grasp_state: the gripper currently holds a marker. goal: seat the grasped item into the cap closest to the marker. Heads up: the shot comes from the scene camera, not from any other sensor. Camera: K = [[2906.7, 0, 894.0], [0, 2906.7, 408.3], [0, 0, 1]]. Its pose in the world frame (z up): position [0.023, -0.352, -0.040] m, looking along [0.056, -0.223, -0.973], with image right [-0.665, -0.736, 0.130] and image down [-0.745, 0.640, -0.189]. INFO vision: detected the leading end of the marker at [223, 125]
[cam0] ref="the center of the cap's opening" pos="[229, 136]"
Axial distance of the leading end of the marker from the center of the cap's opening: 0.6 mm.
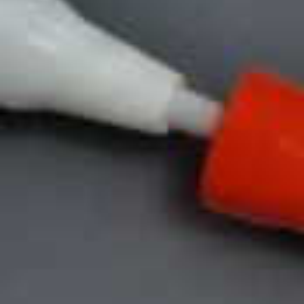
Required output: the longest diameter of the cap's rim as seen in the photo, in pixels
130 px
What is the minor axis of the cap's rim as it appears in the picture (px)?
25 px
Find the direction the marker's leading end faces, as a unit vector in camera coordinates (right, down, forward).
[0.93, 0.36, 0.06]
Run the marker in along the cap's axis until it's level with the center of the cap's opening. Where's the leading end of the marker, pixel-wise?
[229, 127]
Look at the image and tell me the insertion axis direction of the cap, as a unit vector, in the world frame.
[-0.88, -0.47, 0.00]
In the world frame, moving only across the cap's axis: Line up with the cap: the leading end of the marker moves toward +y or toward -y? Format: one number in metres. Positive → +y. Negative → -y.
0.000
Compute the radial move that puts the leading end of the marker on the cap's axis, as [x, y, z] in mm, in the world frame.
[-0.2, 0.3, -1.8]
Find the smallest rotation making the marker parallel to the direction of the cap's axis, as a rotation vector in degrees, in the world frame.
[0, 0, 0]
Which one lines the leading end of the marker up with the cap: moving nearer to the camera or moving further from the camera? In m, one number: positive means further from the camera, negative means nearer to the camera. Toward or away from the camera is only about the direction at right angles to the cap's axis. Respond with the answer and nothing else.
0.002
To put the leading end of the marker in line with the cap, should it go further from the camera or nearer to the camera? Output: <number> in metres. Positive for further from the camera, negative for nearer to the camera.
0.002
